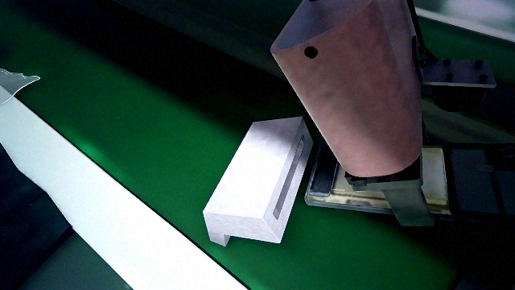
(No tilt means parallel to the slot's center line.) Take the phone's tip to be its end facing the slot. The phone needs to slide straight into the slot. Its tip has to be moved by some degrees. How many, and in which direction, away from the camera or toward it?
5 degrees, away from the camera.
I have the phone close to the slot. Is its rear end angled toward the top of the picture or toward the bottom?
Bottom
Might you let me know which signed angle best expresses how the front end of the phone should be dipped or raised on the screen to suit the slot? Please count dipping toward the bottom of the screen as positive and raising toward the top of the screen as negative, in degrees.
+3°
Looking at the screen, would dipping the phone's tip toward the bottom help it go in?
Yes
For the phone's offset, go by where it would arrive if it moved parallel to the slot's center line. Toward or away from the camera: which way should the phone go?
Toward the camera
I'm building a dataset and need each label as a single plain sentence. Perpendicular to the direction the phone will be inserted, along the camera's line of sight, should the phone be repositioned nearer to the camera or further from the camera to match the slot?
It should be repositioned nearer to the camera.
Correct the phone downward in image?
Yes
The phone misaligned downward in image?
No
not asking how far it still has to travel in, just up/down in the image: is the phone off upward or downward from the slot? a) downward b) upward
b
